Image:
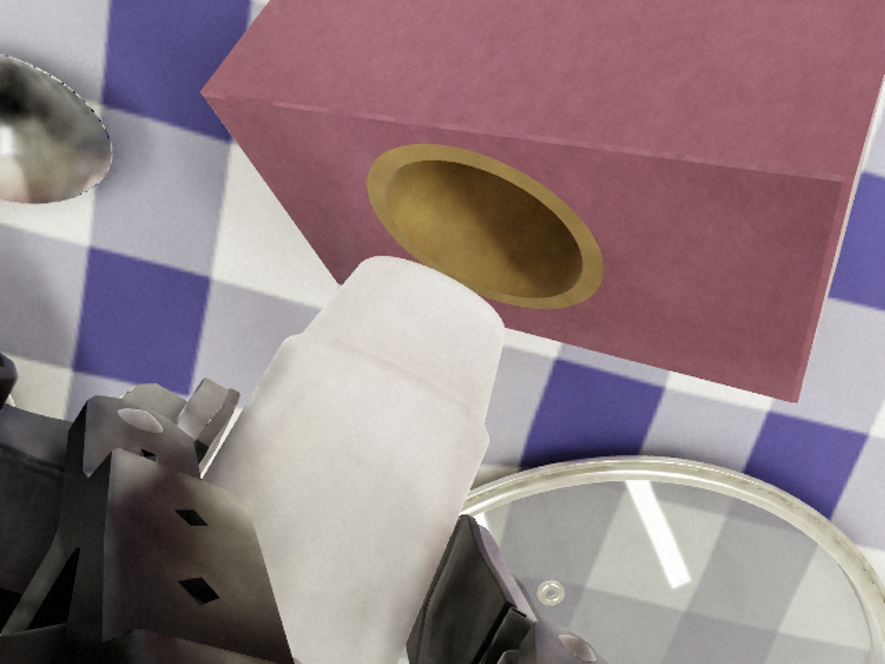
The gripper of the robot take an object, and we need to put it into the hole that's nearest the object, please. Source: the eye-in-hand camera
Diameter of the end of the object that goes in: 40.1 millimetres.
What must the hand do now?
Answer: Swing the object's back end 8° toward the viewer, pivoting on its leading end. Shift the object 2 mm to the right and 3 mm away from the viewer. Then slide it straight in.
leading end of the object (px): (436, 292)
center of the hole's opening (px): (480, 235)
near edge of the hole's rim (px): (509, 181)
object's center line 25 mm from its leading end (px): (374, 416)
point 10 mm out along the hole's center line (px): (459, 277)
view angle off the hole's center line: 60°
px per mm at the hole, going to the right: 5.2
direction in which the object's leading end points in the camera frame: [0.43, -0.87, 0.24]
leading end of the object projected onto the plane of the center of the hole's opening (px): (473, 221)
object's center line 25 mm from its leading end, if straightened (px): (374, 412)
